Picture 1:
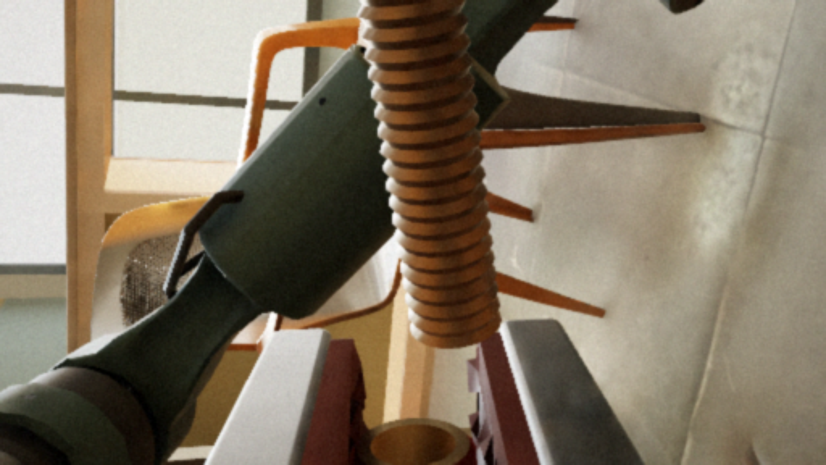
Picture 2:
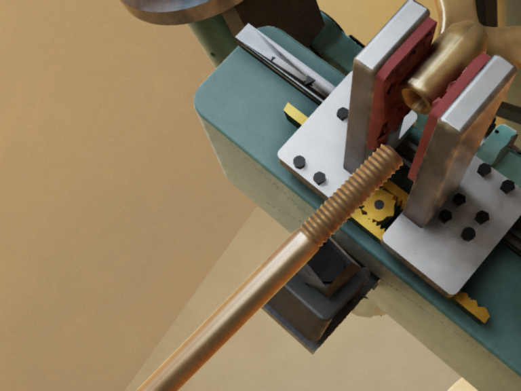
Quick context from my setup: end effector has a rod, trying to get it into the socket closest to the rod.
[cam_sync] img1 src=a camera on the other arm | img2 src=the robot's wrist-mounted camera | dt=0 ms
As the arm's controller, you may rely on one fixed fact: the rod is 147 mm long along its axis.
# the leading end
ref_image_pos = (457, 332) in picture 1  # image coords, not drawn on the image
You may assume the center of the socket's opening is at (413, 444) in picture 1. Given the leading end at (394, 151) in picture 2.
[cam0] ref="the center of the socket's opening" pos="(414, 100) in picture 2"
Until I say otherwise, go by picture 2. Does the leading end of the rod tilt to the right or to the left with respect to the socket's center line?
Right
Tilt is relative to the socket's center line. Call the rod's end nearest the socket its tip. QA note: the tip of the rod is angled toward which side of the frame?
Right
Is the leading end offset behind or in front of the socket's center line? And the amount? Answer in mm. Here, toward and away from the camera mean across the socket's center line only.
Behind, 2.9 mm
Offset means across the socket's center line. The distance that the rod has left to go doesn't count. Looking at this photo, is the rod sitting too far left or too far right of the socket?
It's sitting too far right.
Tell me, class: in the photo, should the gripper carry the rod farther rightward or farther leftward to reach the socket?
It should carry it farther leftward.
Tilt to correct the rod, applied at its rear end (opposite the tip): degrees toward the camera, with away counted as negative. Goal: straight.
13°
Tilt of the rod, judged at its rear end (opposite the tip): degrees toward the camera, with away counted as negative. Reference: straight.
-13°
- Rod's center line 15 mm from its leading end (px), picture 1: (428, 128)
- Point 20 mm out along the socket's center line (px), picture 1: (401, 188)
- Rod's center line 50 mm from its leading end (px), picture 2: (230, 316)
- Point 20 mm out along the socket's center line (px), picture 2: (353, 169)
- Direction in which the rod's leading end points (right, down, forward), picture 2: [0.70, -0.71, -0.08]
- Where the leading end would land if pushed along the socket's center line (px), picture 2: (425, 116)
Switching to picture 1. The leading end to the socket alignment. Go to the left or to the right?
Left
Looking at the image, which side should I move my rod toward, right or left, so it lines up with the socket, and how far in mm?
Left, 3.5 mm
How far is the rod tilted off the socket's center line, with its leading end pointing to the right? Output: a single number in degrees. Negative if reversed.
6
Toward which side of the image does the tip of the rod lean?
Right
